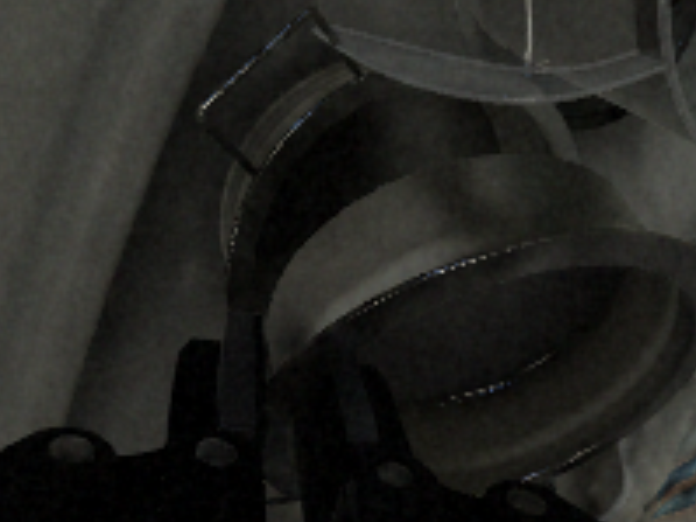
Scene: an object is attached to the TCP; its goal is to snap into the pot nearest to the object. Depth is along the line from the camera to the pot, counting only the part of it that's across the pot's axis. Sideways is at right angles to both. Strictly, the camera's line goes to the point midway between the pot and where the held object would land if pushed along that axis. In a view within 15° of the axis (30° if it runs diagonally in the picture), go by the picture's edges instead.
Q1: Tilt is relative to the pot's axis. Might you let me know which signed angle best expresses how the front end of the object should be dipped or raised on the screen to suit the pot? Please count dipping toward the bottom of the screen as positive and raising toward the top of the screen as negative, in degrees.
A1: +21°
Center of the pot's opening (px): x=428, y=257
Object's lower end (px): x=459, y=299
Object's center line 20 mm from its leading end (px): x=487, y=372
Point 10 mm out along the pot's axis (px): x=448, y=276
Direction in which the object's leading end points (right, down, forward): [-0.22, -0.58, 0.78]
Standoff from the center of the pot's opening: 17.4 mm
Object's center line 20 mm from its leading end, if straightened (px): x=510, y=345
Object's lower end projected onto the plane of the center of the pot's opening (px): x=421, y=265
